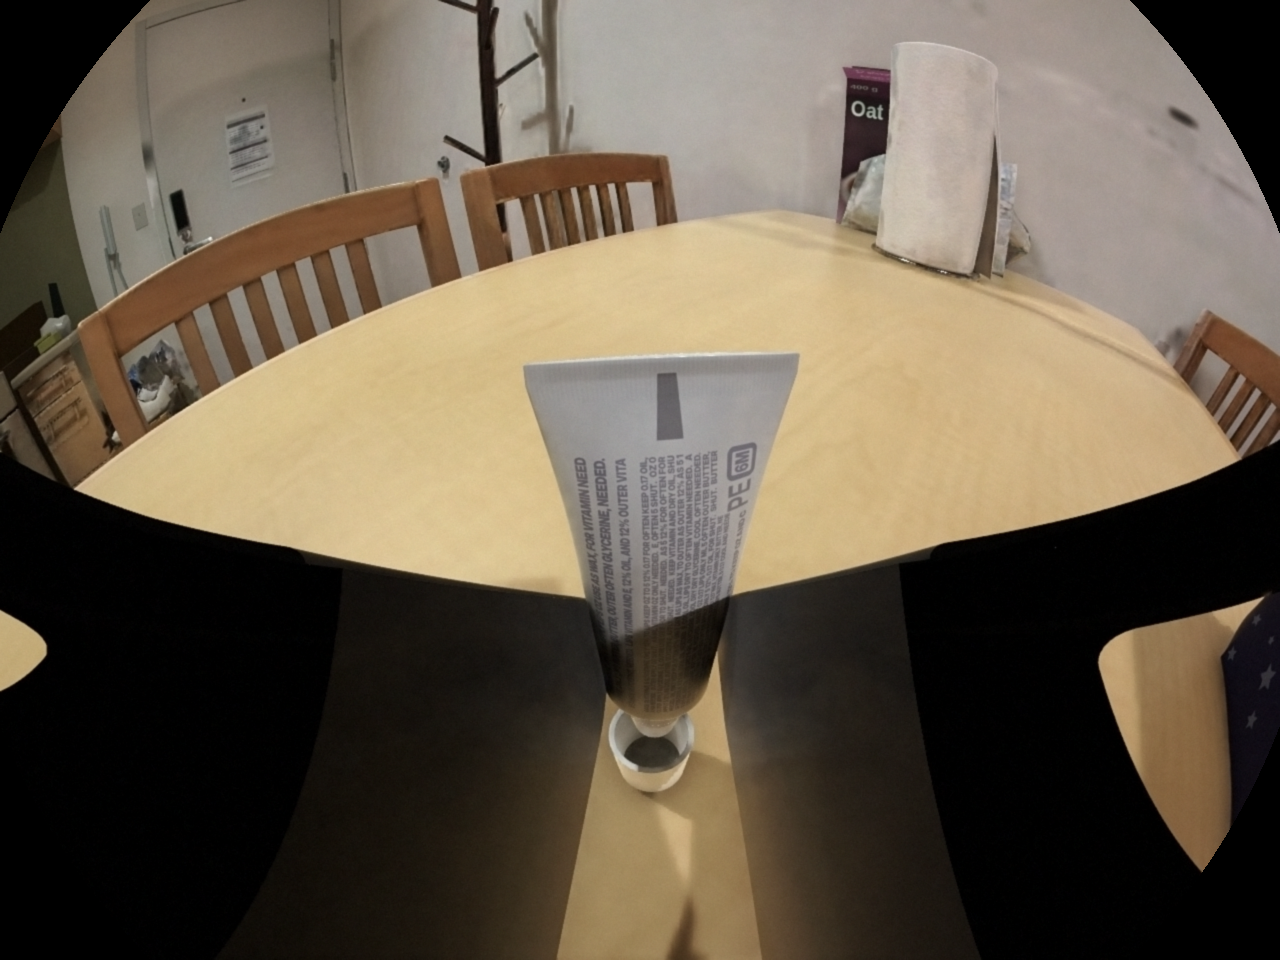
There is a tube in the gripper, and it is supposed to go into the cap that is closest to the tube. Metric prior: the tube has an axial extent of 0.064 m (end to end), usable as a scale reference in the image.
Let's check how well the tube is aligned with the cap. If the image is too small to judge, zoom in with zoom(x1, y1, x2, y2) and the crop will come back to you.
zoom(520, 570, 760, 810)
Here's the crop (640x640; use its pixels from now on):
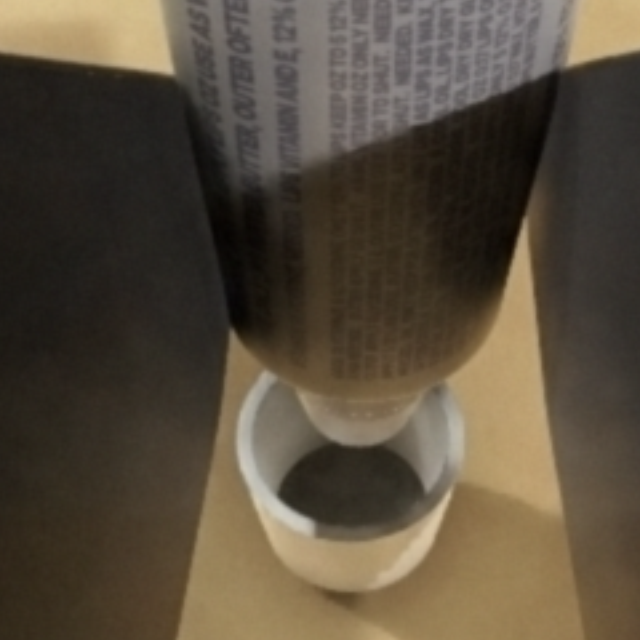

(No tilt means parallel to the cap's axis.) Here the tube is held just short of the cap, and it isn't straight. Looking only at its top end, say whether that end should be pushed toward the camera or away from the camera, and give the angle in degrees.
Toward the camera, 5°

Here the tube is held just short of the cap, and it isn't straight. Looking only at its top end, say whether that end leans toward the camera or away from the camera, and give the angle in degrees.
Away from the camera, 5°

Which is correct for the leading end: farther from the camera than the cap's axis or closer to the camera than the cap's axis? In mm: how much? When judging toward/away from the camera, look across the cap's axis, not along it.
1.9 mm farther

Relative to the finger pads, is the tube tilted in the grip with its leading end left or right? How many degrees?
3 deg left

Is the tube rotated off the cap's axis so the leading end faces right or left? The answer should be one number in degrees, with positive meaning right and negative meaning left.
-1
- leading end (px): [358, 404]
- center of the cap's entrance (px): [350, 436]
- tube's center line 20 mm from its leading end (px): [366, 240]
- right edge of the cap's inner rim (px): [448, 436]
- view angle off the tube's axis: 27 deg
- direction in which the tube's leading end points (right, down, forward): [0.00, 0.83, 0.56]
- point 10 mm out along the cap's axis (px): [351, 381]
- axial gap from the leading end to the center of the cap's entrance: 1.2 mm
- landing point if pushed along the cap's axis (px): [358, 411]
